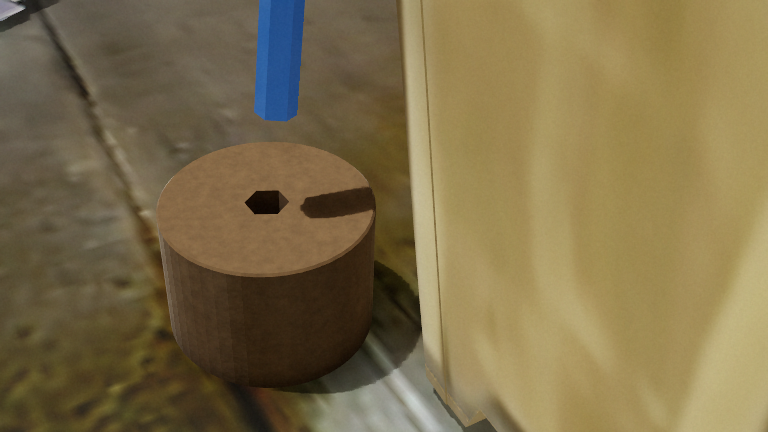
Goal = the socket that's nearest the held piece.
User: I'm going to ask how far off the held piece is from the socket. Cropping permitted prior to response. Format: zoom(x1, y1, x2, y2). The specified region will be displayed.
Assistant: zoom(110, 0, 410, 300)
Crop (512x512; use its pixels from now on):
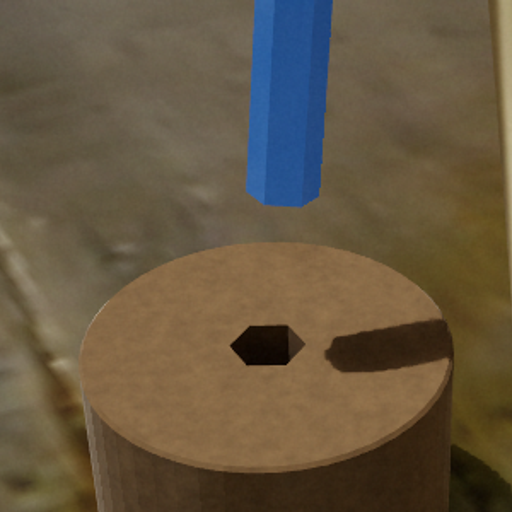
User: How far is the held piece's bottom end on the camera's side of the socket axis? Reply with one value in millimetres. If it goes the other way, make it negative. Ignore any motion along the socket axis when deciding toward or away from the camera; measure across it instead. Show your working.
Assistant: Leading end at (282, 193), socket at (267, 345)
Gap along the axis ≈ 25.3 mm
Pushed straight in, it lands at (289, 348)
Its miss has a component of 4.9 px toward the camera
Scale that way ≈ 4.44 px/mm
Offset = 4.9 / 4.44 = 1.1 mm
Answer: 1.1
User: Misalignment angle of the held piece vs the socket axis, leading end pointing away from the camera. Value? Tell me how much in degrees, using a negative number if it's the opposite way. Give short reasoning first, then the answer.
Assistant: Leading end at (282, 193)
20 mm back along its center line: (291, 43)
If it were straight, that would be at (277, 54)
The difference has a component of 12.9 px away from the camera
At about 3.9 px/mm, that's 12.9 / 3.9 = 3.3 mm
Its tail end leans asin(3.3 / 20) = 9° that way, so its leading end points toward the camera
Answer: -9
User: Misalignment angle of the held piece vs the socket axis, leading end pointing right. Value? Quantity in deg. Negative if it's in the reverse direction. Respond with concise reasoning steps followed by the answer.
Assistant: Leading end at (282, 193)
20 mm back along its center line: (291, 43)
If it were straight, that would be at (277, 54)
The difference has a component of 15.2 px right
At about 8.23 px/mm, that's 15.2 / 8.23 = 1.8 mm
Its tail end leans asin(1.8 / 20) = 5° that way, so its leading end points left
Answer: -5
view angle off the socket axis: 52 degrees
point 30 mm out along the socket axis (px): (258, 158)
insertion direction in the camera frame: [-0.03, 0.78, 0.62]
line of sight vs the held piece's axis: 67 degrees
